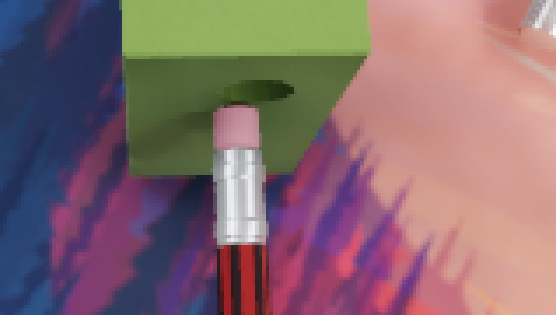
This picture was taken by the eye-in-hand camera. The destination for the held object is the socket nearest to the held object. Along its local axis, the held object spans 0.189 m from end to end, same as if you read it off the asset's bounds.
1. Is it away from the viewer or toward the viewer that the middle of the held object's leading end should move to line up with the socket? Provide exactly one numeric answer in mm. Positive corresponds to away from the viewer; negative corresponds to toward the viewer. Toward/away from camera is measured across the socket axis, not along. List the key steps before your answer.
Leading end at [235, 109], socket at [256, 92]
Gap along the axis ≈ 0.9 mm
Pushed straight in, it lands at [235, 104]
Its miss has a component of 11.2 px away from the viewer
Scale that way ≈ 1.84 px/mm
Offset = 11.2 / 1.84 = 6.1 mm
=> -6.1
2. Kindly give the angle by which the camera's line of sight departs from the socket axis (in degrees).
73
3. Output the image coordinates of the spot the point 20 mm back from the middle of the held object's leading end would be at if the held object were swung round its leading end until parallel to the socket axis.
[241, 232]
